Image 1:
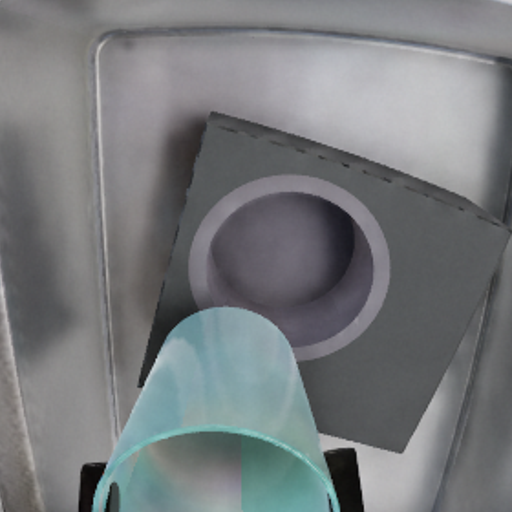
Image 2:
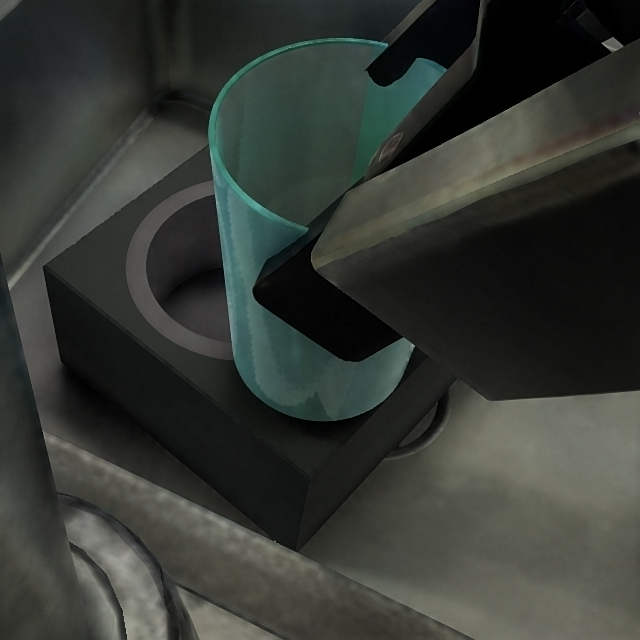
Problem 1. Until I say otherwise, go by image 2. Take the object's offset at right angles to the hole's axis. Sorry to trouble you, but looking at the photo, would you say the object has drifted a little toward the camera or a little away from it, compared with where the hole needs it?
toward
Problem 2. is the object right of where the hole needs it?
yes
